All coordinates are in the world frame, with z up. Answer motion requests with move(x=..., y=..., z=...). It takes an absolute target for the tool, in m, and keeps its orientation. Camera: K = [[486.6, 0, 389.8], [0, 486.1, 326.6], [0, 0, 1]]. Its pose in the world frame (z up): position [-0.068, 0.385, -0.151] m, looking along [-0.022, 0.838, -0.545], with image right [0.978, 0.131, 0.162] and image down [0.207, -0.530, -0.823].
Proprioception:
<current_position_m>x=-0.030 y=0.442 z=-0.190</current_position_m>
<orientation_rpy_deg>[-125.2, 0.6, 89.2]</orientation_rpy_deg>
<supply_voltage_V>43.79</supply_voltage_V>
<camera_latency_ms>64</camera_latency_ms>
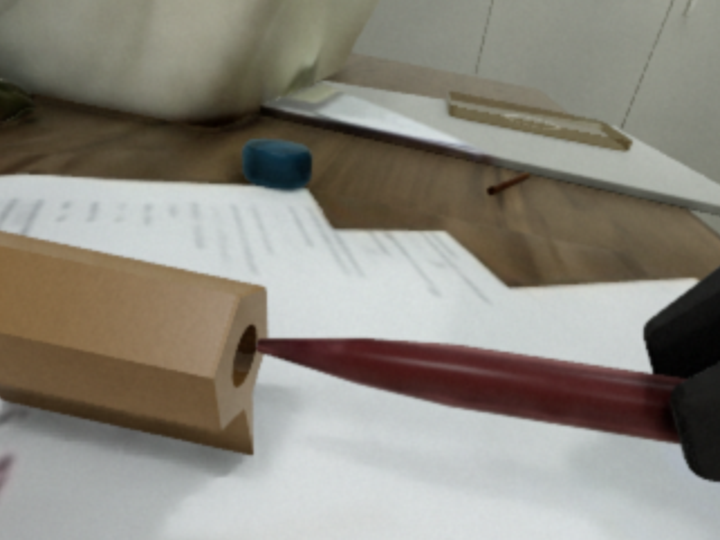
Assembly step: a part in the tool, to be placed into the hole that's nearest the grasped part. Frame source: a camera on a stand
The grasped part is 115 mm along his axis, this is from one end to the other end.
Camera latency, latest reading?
64 ms
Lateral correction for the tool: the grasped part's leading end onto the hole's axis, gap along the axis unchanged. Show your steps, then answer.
Now at x=-0.030 y=0.442 z=-0.190
Move by x=0.000 y=0.002 z=-0.004
x: -0.030 + 0.000 = -0.030
y: 0.442 + 0.002 = 0.444
z: -0.190 - 0.004 = -0.194
=> move(x=-0.030, y=0.444, z=-0.194)
